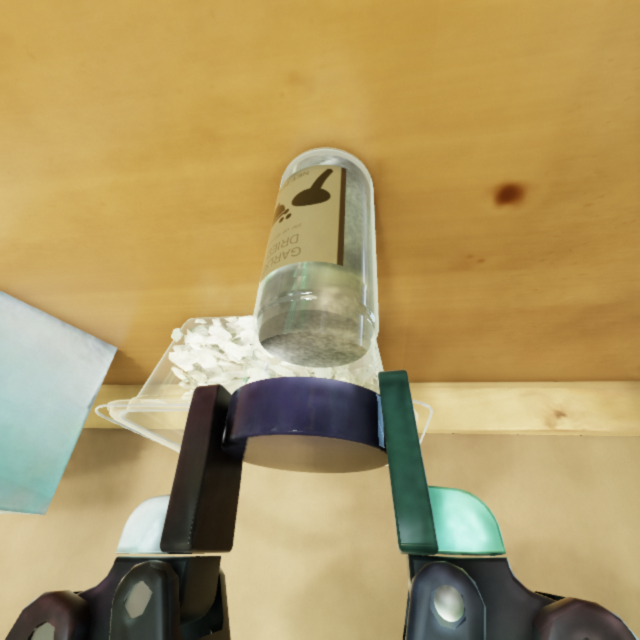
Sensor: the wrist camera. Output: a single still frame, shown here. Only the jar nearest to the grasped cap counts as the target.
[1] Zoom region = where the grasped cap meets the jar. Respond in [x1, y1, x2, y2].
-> [180, 220, 420, 460]
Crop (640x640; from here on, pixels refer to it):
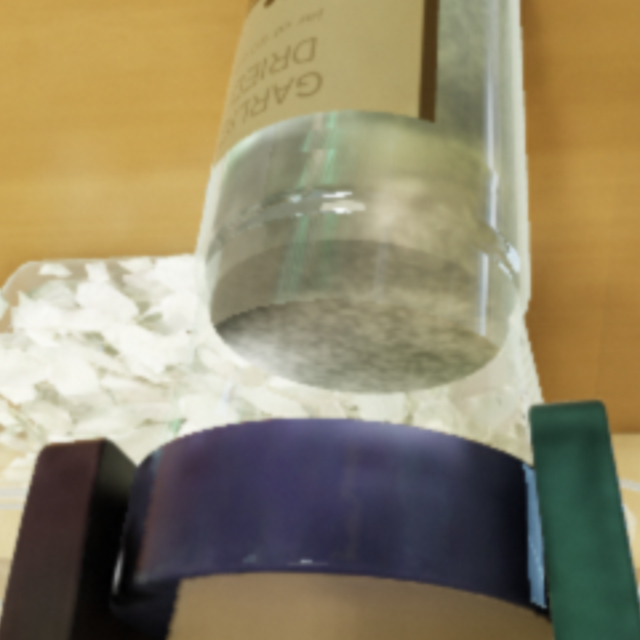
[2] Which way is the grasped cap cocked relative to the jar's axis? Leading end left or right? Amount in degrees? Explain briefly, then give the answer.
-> Leading end at [347, 504]
10 mm back along its center line: [340, 602]
If it were straight, that would be at [340, 601]
The difference has a component of 0.7 px right
At about 10.05 px/mm, that's 0.7 / 10.05 = 0.1 mm
Its rear end leans asin(0.1 / 10) = 1° that way, so its leading end points left
Final answer: left, 1°
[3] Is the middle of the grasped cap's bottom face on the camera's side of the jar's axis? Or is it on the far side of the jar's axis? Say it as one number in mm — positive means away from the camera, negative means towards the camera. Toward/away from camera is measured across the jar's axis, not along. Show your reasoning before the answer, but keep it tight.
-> Leading end at [347, 504], jar at [358, 327]
Gap along the axis ≈ 23.3 mm
Pushed straight on, it lands at [362, 315]
Its miss has a component of 12.6 px towards the camera
Scale that way ≈ 4.21 px/mm
Offset = 12.6 / 4.21 = 3.0 mm
Final answer: -3.0
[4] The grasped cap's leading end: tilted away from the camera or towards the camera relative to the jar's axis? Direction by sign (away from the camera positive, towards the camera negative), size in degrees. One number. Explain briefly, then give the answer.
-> If it were straight, the grasped cap would be seen about 71° from end-on
It's seen about 71° from end-on
Its rear end leans 71 - 71 = 0°
Final answer: 0
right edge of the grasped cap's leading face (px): [557, 519]
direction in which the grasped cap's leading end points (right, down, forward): [0.05, -0.83, 0.55]
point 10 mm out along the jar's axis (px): [352, 401]
